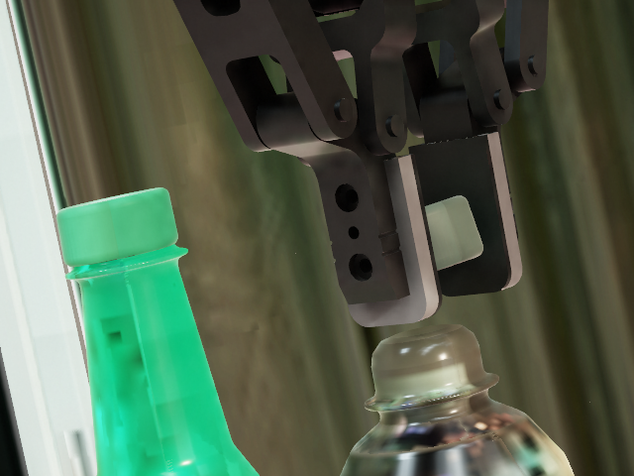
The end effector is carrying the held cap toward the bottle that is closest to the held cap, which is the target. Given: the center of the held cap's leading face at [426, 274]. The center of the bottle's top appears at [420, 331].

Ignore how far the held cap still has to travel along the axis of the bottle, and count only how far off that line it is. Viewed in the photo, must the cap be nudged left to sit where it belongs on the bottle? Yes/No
Yes
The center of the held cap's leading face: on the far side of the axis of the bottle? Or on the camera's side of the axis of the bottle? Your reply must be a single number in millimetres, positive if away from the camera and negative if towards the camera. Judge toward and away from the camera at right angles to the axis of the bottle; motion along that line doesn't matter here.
0.6
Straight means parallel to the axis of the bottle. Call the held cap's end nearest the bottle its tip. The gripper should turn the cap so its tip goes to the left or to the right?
So the tip goes to the left.
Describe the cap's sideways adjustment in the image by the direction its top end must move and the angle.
Right, 7°
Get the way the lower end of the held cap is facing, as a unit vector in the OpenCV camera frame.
[0.33, 0.94, -0.02]
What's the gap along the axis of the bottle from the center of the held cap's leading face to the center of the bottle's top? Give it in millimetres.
12.8 mm
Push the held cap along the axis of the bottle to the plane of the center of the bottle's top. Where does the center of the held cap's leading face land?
[437, 327]
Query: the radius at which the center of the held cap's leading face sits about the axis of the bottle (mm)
4.2 mm
